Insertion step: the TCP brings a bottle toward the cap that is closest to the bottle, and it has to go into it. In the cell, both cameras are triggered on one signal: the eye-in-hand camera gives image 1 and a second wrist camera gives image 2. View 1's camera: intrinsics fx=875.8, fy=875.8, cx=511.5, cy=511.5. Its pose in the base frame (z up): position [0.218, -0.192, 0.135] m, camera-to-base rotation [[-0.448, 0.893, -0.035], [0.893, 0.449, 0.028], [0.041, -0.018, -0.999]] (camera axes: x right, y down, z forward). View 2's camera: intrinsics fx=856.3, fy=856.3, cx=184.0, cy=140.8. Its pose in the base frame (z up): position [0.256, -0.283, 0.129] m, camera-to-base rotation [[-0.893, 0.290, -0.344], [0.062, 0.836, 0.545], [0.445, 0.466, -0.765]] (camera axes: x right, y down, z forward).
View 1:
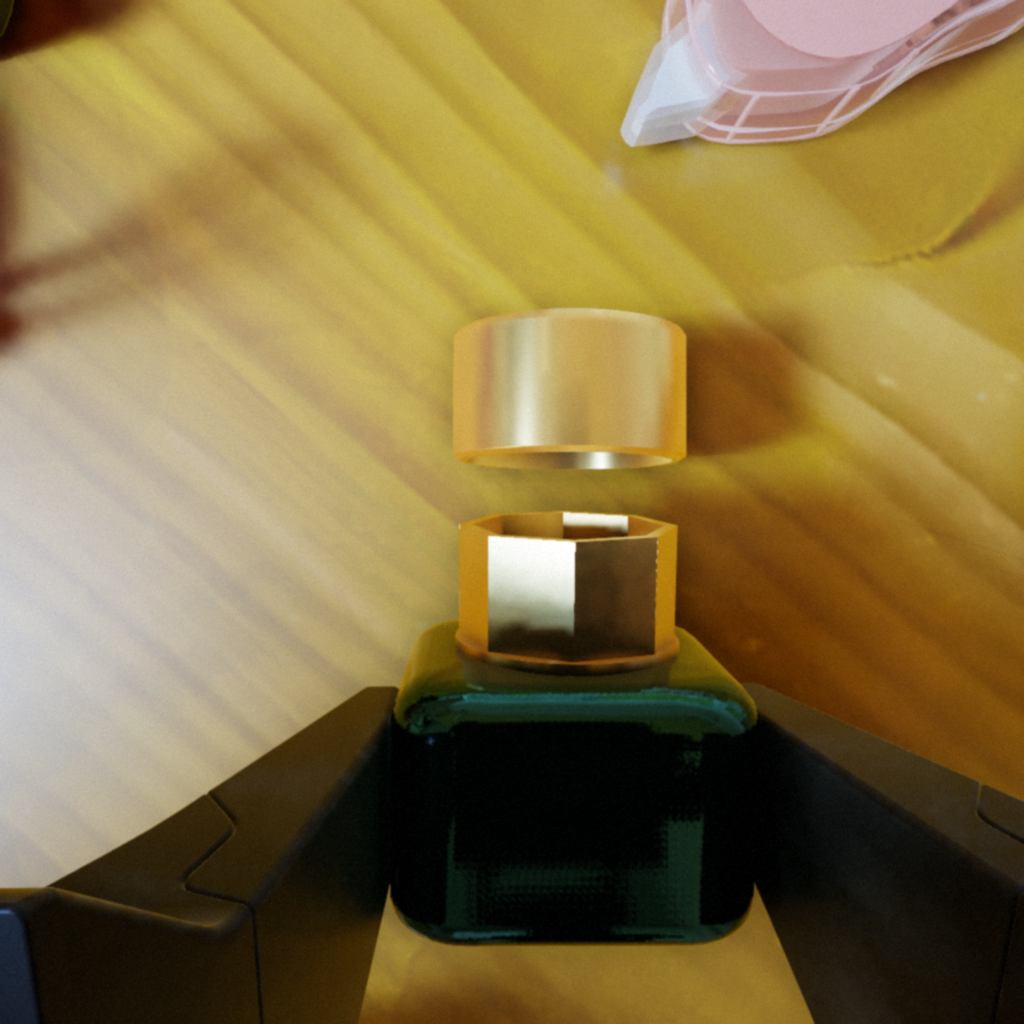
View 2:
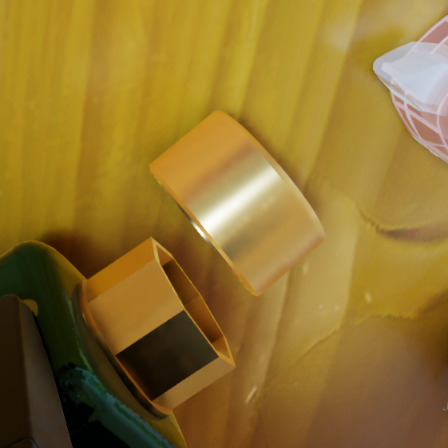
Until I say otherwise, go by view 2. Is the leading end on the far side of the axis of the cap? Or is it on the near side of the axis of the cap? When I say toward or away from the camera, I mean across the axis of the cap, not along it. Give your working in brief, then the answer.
View 2: leading end at [194, 300], cap at [200, 232]
View 1: leading end at [568, 521], cap at [568, 461]
Let g be the gap along the axis, d the offset away from view 2's camera, and s the offset downward in view 2
s ≈ 8.3 mm
In view 2 it looks 7.9 mm out along the axis: 1.0 g + 0.02 d = 7.9
In view 1 it looks 0.0 mm across the axis (right is positive): 0.65 d + 0.76 s = 0.0
Solving: g = 8.1 mm, d = -9.7 mm
Final answer: Near side

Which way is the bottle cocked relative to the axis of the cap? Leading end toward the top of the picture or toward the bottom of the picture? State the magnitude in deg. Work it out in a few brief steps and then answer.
Leading end at [194, 300]
20 mm back along its center line: [96, 367]
If it were straight, that would be at [101, 378]
The difference has a component of 11.5 px toward the top of the picture
At about 6.08 px/mm, that's 11.5 / 6.08 = 1.9 mm
Its tail end leans asin(1.9 / 20) = 5° that way, so its leading end points toward the bottom of the picture
Final answer: Down, 5 degrees

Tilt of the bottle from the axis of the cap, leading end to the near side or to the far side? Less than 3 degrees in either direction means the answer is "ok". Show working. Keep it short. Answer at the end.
If it were straight, the bottle would be seen about 92° from end-on
It's seen about 97° from end-on
Its tail end leans 97 - 92 = 5° to the far side, so its leading end points to the near side
Final answer: Near side
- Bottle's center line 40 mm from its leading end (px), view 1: [561, 847]
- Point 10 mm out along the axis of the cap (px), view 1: [568, 537]
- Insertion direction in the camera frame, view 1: [0.01, -1.00, 0.03]
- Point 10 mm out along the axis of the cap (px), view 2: [157, 268]
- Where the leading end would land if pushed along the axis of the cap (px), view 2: [232, 268]
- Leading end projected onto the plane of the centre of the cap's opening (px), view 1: [568, 452]
